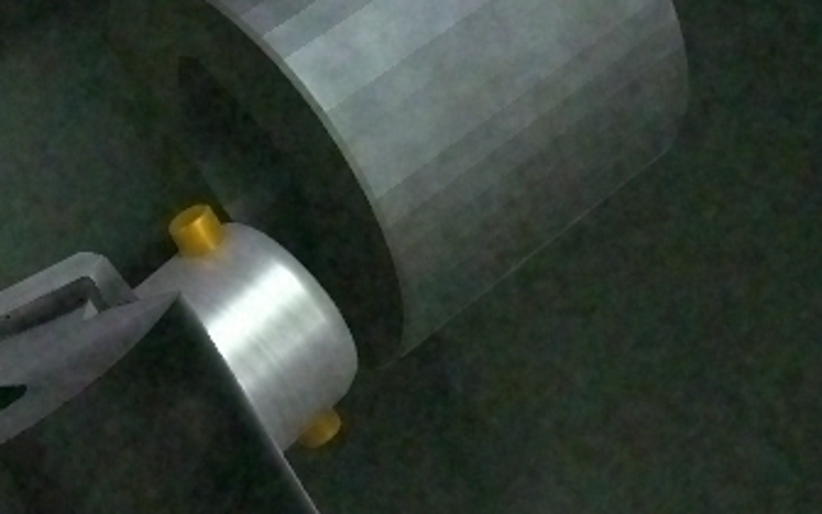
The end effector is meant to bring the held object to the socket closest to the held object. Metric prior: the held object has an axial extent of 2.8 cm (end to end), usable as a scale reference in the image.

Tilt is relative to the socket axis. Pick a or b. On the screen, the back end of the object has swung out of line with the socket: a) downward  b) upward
a
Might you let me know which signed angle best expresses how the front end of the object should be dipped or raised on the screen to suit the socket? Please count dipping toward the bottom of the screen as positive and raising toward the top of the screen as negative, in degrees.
+5°
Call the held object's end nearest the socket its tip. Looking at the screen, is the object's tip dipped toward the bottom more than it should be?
No
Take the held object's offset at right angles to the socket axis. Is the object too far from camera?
No
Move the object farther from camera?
Yes
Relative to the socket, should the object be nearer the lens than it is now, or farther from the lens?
Farther
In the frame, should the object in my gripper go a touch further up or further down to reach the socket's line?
up
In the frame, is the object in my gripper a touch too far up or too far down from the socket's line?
down
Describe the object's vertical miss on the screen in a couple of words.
Too far down
